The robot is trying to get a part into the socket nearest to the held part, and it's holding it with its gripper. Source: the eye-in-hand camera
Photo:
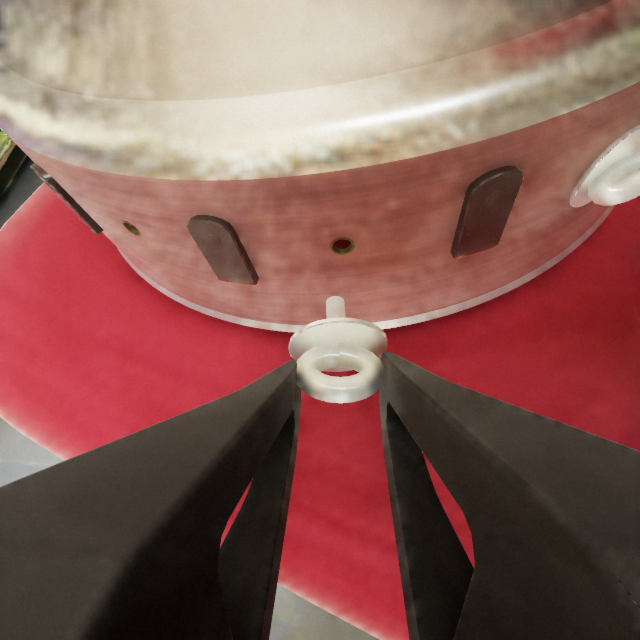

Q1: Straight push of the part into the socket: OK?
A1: No. Swing the part's back end 5° to the far side, pivoting on its leading end. Move the part 3.0 mm right and 2.6 mm to the near side. Then slide it straight in.
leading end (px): (335, 301)
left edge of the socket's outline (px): (332, 247)
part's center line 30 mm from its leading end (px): (341, 395)
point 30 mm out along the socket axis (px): (346, 329)
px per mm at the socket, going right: 3.1
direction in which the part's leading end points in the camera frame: [-0.02, -0.82, 0.57]
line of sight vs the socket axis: 49°
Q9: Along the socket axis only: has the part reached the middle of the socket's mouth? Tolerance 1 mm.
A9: no
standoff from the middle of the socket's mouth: 19.1 mm
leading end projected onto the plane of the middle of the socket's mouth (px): (333, 252)
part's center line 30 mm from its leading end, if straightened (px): (338, 399)
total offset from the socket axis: 3.9 mm
